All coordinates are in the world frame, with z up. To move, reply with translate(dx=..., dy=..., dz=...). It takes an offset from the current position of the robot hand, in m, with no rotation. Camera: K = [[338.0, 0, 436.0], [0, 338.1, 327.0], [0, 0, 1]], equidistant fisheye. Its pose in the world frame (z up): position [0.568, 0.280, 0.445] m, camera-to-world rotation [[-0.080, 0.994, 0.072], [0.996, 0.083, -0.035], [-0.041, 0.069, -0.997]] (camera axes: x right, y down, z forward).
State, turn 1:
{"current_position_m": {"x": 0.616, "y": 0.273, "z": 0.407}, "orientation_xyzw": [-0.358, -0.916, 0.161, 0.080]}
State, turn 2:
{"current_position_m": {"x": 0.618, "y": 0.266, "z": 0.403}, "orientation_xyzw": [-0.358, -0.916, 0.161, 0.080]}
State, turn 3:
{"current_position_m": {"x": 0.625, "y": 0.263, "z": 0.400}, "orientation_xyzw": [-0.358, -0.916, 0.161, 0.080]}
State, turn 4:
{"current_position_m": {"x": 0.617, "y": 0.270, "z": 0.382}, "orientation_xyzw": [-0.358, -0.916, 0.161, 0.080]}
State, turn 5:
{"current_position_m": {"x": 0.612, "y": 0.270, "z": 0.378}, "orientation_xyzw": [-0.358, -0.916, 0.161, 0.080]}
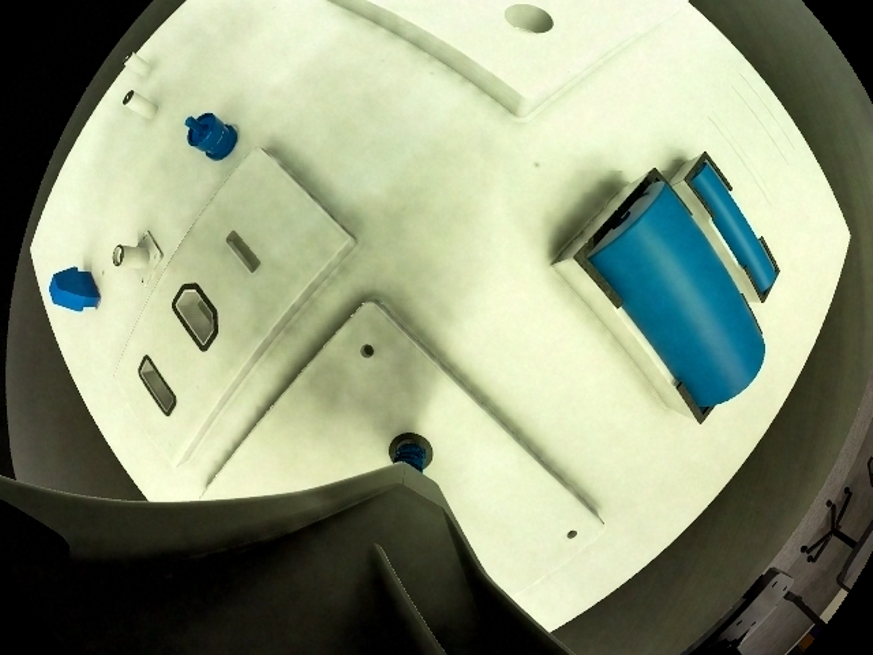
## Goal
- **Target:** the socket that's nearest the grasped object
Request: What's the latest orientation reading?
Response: [-0.358, -0.916, 0.161, 0.080]
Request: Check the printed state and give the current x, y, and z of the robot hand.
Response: {"x": 0.612, "y": 0.270, "z": 0.378}
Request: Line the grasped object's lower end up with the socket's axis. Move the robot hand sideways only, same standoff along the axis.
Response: translate(dx=0.000, dy=0.000, dz=0.000)
